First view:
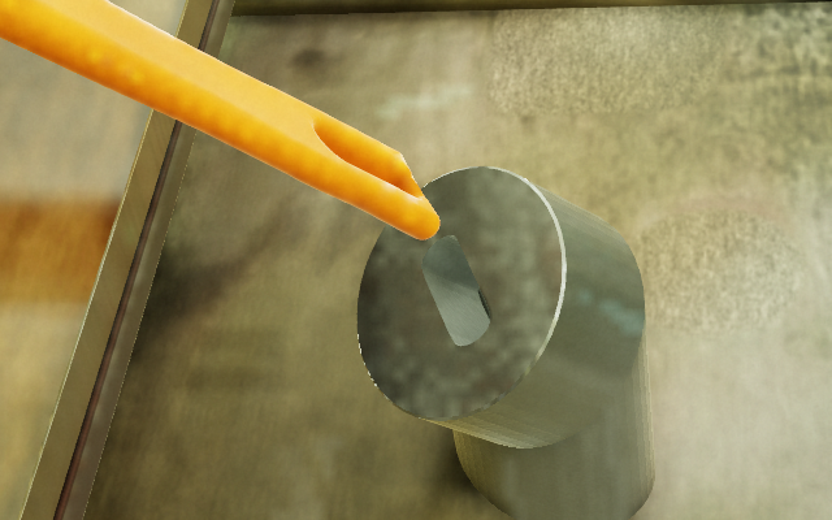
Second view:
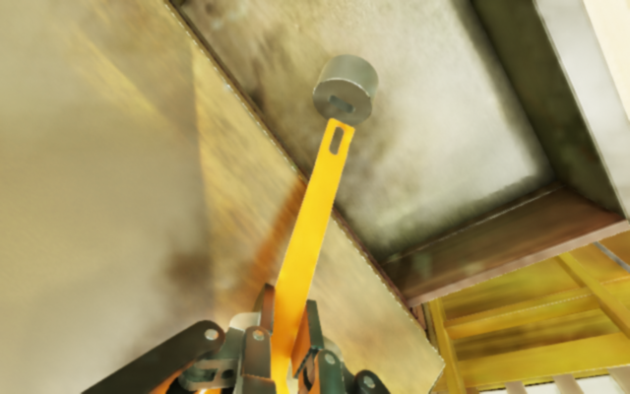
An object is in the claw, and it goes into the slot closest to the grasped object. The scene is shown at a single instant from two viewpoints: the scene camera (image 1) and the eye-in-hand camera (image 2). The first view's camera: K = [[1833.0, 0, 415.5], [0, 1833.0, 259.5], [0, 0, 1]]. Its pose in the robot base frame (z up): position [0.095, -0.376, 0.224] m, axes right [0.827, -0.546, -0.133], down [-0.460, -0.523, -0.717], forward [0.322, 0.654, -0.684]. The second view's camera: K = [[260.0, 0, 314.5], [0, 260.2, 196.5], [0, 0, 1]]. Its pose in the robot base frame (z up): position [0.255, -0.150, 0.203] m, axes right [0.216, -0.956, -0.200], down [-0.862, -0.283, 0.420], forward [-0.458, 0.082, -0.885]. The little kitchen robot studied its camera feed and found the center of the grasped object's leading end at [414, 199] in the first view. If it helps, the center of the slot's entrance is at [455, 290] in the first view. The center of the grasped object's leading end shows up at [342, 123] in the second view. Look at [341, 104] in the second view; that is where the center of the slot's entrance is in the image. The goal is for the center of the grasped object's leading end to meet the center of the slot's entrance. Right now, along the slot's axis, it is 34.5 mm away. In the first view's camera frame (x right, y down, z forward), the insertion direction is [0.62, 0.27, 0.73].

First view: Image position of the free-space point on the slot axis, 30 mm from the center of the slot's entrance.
[364, 252]

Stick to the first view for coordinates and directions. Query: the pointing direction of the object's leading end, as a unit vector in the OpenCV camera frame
[0.61, 0.27, 0.75]

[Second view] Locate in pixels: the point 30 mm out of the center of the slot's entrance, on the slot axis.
[332, 129]

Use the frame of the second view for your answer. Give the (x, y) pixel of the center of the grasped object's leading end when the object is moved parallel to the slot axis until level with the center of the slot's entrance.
[352, 93]

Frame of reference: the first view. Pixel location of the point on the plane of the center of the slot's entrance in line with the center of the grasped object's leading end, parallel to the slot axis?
[518, 247]

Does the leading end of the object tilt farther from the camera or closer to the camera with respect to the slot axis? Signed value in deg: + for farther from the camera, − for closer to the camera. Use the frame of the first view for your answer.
1

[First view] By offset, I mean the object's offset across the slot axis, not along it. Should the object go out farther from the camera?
Yes

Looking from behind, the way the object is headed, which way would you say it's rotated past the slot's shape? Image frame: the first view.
Counterclockwise.

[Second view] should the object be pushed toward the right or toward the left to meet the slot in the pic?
toward the left

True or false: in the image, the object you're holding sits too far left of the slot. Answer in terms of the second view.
False
